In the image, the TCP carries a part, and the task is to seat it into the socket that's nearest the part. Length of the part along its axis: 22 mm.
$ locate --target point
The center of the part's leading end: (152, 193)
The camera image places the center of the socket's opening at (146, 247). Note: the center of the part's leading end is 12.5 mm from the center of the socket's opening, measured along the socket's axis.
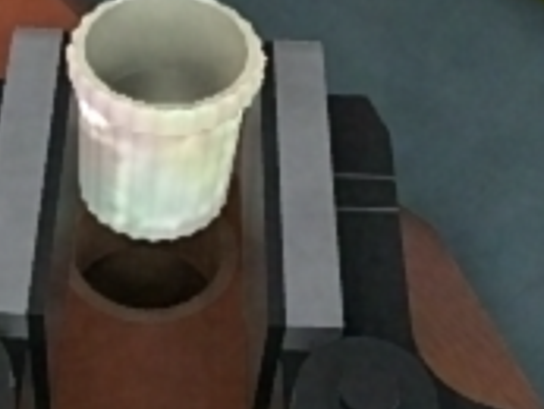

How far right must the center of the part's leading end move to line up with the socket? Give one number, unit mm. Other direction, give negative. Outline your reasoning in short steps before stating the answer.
Leading end at (152, 193), socket at (146, 247)
Gap along the axis ≈ 12.5 mm
Pushed straight in, it lands at (149, 259)
Its miss has a component of 3.0 px right
Scale that way ≈ 8.32 px/mm
Offset = 3.0 / 8.32 = 0.4 mm
Answer: -0.4
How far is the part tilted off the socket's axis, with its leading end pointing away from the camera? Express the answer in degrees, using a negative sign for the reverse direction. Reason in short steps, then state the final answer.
If it were straight, the part would be seen about 39° from end-on
It's seen about 42° from end-on
Its rear end leans 42 - 39 = 3° farther from the camera, so its leading end points closer to the camera
Answer: -3
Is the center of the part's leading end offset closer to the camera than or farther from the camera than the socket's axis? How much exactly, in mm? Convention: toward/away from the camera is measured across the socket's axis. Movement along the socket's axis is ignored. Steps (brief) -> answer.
Leading end at (152, 193), socket at (146, 247)
Gap along the axis ≈ 12.5 mm
Pushed straight in, it lands at (149, 259)
Its miss has a component of 11.3 px closer to the camera
Scale that way ≈ 6.71 px/mm
Offset = 11.3 / 6.71 = 1.7 mm
Answer: 1.7 mm closer
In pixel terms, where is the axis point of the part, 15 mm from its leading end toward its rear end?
(157, 96)
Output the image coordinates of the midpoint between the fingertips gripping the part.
(162, 139)
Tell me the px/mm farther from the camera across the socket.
6.7
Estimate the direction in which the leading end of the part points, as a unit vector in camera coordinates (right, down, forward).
[-0.04, 0.66, 0.75]
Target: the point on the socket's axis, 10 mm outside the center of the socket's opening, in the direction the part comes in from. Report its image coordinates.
(149, 195)
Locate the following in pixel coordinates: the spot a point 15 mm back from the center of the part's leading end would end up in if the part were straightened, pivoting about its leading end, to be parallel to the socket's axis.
(158, 103)
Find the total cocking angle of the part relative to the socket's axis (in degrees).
4
